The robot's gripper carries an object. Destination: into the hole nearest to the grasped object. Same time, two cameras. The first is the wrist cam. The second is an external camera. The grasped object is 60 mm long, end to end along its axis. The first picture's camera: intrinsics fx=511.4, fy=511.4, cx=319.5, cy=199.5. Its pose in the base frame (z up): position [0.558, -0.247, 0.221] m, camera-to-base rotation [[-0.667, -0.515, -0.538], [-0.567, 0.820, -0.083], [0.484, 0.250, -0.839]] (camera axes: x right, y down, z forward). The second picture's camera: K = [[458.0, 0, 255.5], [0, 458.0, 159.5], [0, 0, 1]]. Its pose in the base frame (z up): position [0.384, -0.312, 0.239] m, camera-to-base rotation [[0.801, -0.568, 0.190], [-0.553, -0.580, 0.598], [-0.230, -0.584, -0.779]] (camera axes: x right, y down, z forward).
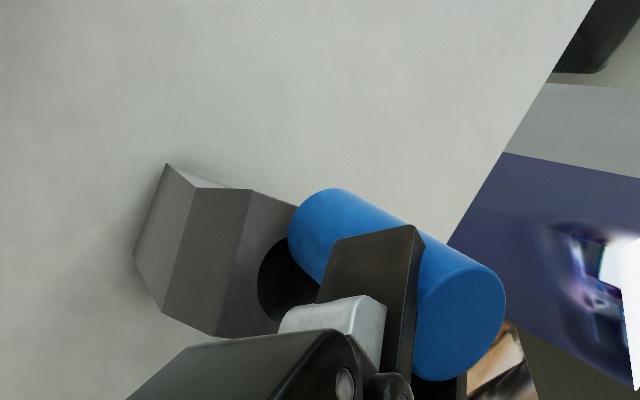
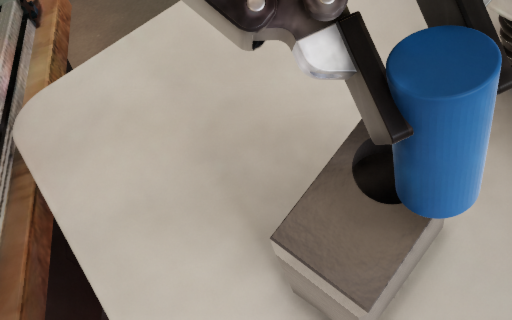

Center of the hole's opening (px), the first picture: (295, 280)
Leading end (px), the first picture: (328, 230)
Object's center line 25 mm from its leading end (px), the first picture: (371, 262)
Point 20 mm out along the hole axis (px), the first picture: (337, 290)
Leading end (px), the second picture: (436, 185)
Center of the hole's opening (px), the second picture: (390, 167)
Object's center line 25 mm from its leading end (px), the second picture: (438, 142)
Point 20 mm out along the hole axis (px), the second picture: (399, 147)
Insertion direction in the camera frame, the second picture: [0.11, 0.37, 0.92]
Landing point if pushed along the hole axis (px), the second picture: (430, 192)
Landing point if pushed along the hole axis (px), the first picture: (308, 228)
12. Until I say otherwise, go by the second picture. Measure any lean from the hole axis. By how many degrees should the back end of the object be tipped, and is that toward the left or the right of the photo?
10°, toward the right.
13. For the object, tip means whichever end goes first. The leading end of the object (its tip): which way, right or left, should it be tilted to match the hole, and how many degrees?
Left, 10°
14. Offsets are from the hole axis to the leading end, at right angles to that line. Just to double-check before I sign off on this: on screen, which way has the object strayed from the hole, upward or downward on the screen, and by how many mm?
Downward, 11 mm
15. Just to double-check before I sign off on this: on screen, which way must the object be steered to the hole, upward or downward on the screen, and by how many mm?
Upward, 11 mm
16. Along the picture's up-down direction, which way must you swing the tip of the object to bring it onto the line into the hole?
Upward
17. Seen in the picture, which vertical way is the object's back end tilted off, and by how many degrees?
Up, 16°
